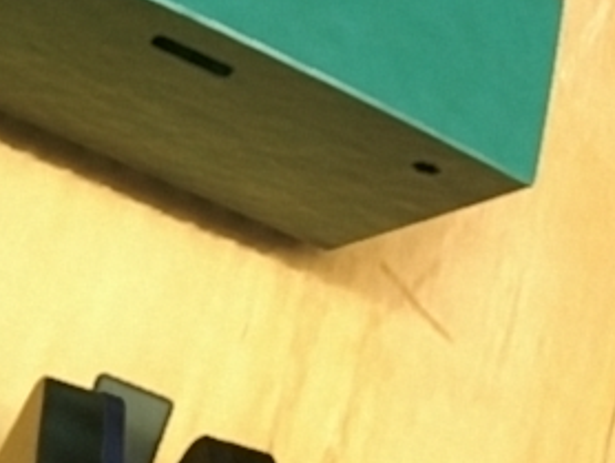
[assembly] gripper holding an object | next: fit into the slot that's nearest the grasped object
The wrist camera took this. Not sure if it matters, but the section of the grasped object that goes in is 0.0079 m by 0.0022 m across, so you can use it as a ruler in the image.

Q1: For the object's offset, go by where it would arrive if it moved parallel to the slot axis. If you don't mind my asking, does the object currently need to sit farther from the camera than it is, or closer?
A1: farther
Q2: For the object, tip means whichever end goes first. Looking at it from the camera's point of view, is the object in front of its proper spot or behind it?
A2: front
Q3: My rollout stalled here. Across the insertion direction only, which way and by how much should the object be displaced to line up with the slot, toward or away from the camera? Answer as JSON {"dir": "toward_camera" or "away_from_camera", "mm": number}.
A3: {"dir": "away_from_camera", "mm": 2.3}
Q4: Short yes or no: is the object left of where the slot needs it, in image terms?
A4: No
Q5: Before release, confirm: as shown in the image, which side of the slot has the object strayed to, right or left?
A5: Right
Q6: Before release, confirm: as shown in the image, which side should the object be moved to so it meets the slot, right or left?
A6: Left
